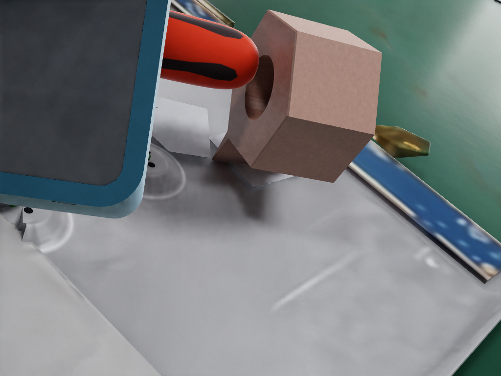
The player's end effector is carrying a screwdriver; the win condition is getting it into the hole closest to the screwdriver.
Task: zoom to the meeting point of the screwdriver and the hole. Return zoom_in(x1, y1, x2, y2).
zoom_in(120, 0, 320, 200)
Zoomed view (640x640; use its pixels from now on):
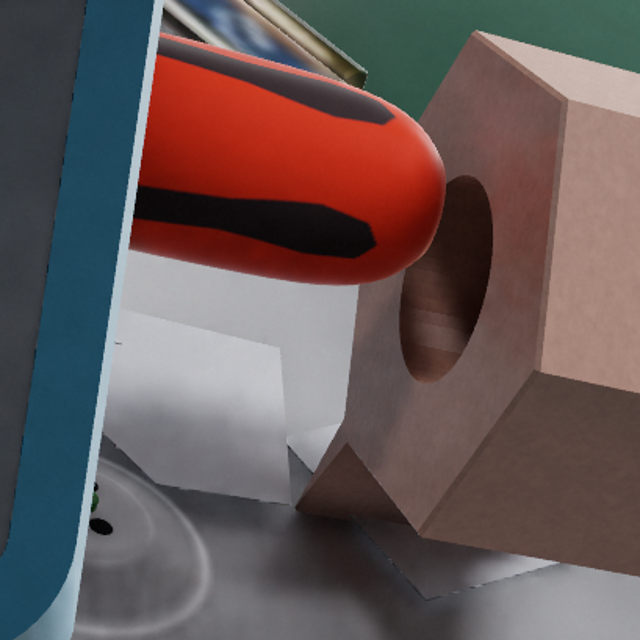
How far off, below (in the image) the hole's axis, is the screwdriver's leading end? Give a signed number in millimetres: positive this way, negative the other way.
-8.2
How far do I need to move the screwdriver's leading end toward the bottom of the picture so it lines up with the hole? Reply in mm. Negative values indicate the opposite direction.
8.2
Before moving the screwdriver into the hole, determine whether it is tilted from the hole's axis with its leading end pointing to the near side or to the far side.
Near side
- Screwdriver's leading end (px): (433, 209)
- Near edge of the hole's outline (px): (486, 290)
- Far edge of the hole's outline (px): (405, 269)
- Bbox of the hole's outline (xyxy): [399, 175, 493, 383]
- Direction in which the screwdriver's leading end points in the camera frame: [0.93, 0.17, 0.33]
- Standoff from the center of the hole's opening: 4.2 mm
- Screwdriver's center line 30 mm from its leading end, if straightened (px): (211, 157)
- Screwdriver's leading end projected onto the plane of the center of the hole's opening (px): (463, 216)
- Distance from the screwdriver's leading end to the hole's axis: 8.3 mm
